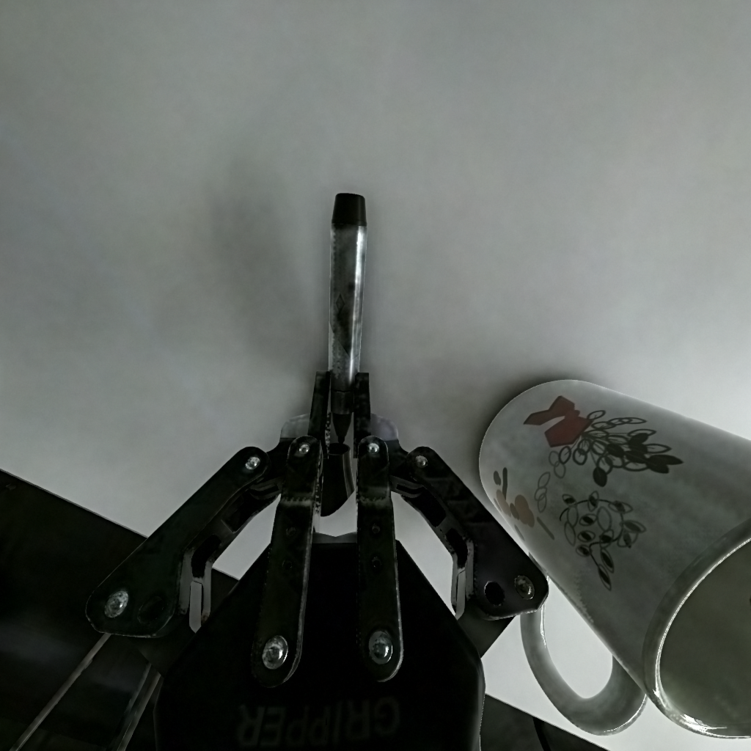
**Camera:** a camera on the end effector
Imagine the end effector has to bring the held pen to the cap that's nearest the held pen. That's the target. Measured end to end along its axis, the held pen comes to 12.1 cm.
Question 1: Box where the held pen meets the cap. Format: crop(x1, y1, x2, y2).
crop(300, 380, 400, 480)
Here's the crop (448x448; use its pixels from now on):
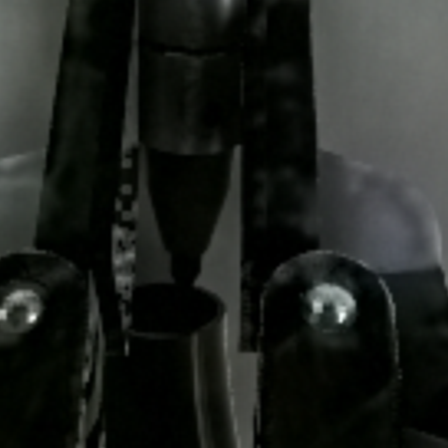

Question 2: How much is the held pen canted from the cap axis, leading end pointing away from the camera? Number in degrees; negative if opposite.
10.6

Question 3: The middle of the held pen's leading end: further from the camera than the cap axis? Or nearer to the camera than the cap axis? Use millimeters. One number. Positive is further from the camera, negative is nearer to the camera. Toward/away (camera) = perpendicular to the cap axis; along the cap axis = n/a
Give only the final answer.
2.8

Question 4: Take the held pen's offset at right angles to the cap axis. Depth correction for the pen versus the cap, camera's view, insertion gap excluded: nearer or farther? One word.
nearer
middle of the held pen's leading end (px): (184, 288)
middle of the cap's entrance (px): (162, 308)
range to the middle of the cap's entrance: 16.8 cm
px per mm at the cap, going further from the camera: 3.7
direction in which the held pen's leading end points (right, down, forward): [-0.08, 0.92, 0.38]
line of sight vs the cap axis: 63.8°
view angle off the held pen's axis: 54.0°
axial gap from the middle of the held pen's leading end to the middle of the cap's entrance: 1.4 mm
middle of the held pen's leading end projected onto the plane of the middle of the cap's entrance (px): (184, 298)
